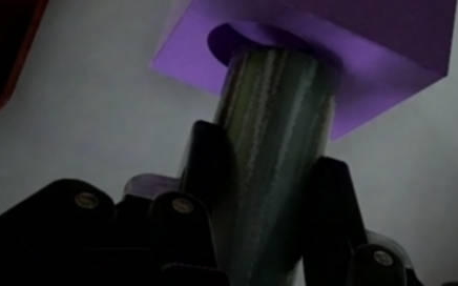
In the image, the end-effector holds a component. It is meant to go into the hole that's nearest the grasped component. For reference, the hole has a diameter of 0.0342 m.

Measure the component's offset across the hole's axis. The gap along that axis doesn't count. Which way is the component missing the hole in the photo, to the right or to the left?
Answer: It's missing it to the right.
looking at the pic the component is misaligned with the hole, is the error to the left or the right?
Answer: to the right
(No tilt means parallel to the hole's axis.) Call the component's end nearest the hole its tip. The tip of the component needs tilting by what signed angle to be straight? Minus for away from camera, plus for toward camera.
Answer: -8.0°
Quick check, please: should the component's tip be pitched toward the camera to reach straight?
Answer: No
